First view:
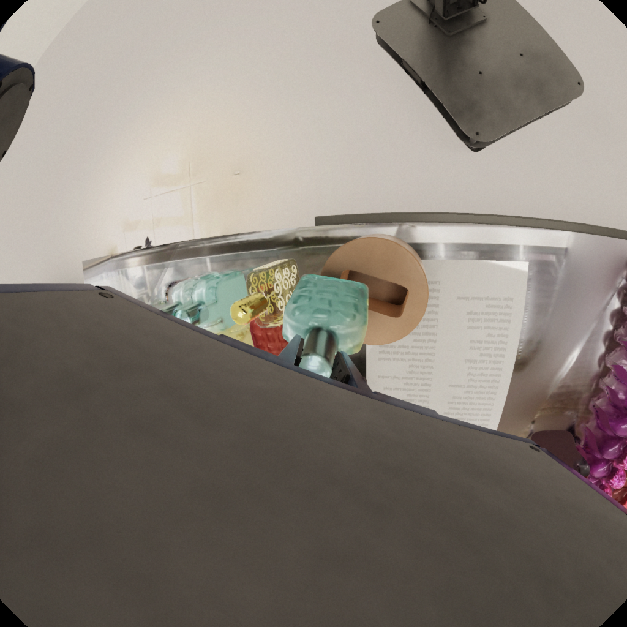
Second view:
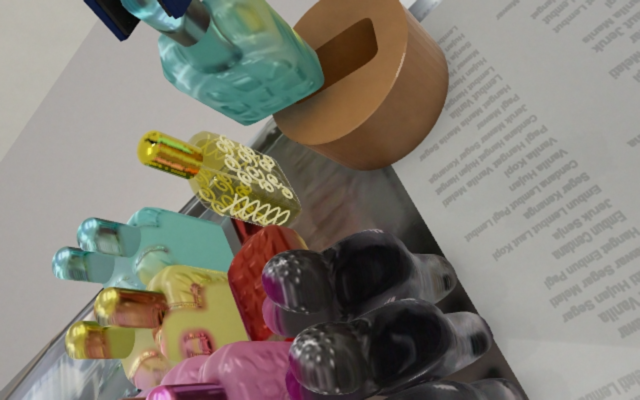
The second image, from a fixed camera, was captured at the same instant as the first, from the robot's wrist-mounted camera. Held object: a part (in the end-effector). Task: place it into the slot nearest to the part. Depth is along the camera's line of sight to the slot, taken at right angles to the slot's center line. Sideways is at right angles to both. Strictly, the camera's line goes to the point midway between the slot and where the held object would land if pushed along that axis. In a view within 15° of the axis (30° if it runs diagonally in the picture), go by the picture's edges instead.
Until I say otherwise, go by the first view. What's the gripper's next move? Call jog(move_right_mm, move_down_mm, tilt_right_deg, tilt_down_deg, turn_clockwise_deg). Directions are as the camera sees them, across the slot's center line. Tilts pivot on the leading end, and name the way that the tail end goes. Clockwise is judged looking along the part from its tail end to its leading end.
jog(33.3, 1.4, -9, -10, 4)
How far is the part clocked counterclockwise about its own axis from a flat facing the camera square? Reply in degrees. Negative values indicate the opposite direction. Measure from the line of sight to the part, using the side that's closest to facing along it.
5
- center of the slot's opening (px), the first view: (372, 293)
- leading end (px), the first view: (333, 291)
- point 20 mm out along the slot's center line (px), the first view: (368, 299)
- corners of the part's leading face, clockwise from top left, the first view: (302, 271), (369, 283), (363, 310), (299, 299)
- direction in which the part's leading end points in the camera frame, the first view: [0.17, -0.49, 0.86]
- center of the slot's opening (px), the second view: (330, 62)
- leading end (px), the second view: (279, 90)
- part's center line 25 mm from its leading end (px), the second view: (256, 72)
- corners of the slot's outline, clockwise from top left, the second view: (288, 68), (370, 12), (380, 55), (293, 108)
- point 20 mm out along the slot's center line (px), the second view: (308, 45)
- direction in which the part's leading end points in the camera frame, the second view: [0.44, 0.18, 0.88]
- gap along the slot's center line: 9.6 mm
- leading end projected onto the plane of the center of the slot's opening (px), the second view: (290, 96)
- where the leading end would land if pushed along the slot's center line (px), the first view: (336, 288)
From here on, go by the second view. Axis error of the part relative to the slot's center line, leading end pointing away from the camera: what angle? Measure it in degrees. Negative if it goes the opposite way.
13
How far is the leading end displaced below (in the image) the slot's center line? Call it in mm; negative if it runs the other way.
30.0
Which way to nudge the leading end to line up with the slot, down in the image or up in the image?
up
